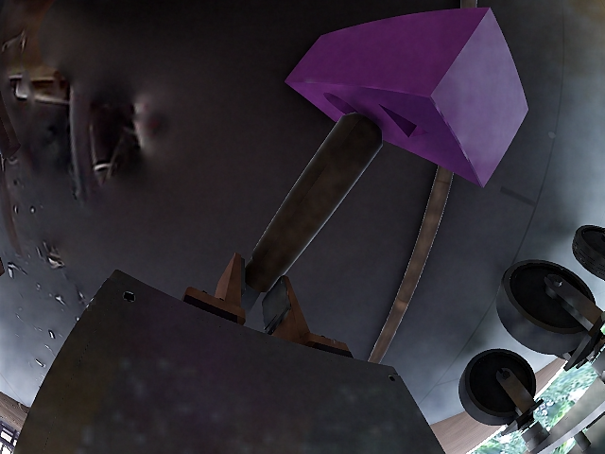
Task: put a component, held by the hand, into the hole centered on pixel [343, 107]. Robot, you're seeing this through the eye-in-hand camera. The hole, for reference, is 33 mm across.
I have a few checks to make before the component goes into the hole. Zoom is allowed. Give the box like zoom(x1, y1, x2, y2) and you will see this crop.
zoom(280, 10, 520, 250)
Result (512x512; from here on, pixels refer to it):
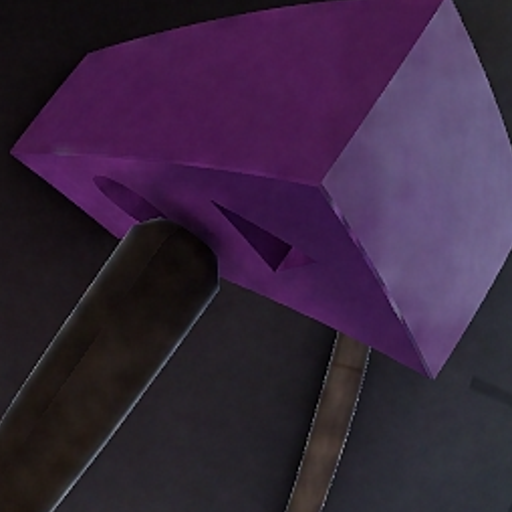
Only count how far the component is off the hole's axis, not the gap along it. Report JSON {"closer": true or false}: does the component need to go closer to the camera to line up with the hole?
{"closer": false}
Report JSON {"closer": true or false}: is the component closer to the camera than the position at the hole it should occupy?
{"closer": true}
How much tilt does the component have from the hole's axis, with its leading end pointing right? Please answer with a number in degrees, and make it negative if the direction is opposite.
-1
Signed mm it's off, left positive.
-17.3 mm
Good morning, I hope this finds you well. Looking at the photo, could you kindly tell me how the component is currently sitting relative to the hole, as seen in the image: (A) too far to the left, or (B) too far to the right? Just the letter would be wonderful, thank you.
B
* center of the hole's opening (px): [136, 207]
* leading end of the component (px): [187, 240]
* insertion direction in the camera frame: [0.58, -0.78, -0.24]
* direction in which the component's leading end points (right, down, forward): [0.56, -0.79, -0.24]
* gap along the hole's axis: 0.37 cm
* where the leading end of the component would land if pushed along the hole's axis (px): [195, 229]
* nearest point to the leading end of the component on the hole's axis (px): [129, 216]
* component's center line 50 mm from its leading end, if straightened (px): [79, 387]
